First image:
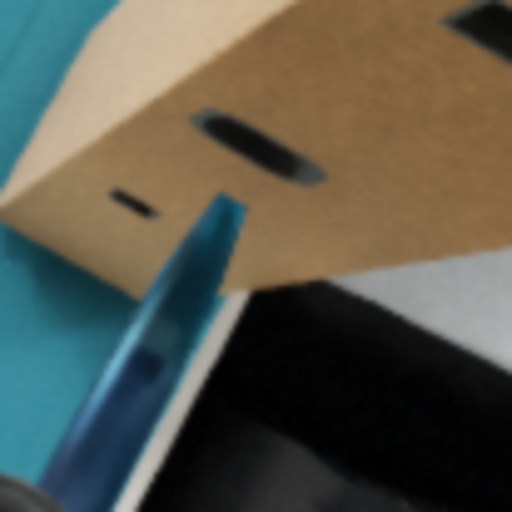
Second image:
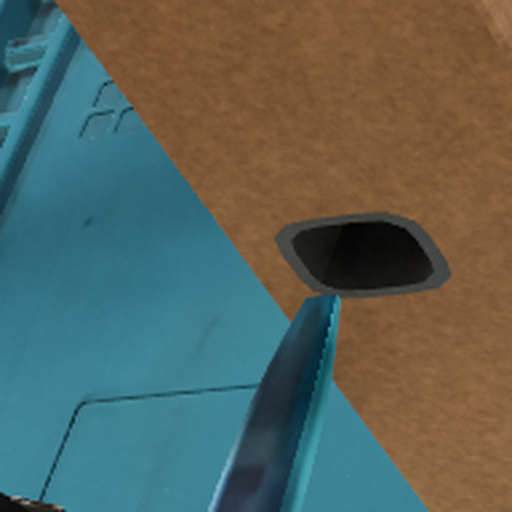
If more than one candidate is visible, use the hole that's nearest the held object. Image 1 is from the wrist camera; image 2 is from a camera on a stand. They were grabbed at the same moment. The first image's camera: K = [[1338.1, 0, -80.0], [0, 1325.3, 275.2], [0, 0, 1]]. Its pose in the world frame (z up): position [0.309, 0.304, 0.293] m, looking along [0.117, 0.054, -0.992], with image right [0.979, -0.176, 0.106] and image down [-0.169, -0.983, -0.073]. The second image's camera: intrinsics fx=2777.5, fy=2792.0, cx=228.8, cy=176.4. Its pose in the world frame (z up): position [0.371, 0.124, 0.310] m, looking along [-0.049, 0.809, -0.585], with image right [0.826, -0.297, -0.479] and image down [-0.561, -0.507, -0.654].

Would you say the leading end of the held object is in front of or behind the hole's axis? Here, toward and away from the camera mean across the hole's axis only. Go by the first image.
In front
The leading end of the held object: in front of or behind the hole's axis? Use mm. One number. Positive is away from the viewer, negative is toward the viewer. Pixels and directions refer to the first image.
-2.8
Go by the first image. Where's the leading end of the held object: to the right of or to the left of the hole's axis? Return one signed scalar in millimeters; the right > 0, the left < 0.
0.3
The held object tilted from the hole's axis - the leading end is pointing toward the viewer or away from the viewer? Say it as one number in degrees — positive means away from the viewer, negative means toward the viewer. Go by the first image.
-1
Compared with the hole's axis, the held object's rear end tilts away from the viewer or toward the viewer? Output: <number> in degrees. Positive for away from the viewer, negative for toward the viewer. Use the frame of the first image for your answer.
1
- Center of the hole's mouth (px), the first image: [257, 148]
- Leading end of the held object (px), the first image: [233, 200]
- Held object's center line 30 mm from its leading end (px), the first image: [101, 445]
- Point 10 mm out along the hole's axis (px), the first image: [215, 226]
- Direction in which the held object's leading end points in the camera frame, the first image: [0.48, -0.87, 0.09]
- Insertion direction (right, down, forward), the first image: [0.48, -0.87, 0.12]
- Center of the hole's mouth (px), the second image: [362, 256]
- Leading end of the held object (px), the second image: [322, 299]
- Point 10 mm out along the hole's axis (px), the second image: [332, 343]
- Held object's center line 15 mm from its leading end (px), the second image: [277, 439]
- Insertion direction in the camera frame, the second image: [0.29, -0.75, 0.60]
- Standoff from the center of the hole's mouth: 7.3 mm
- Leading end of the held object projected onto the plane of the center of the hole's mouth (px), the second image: [345, 236]
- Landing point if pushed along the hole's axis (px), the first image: [264, 142]
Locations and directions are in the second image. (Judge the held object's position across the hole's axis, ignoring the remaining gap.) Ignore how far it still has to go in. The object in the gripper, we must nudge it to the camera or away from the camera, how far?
Away from the camera, 2.0 mm.
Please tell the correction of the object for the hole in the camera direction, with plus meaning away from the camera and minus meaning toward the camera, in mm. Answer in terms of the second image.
+2.0 mm
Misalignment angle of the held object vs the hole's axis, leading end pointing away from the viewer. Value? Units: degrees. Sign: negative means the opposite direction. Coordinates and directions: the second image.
-1
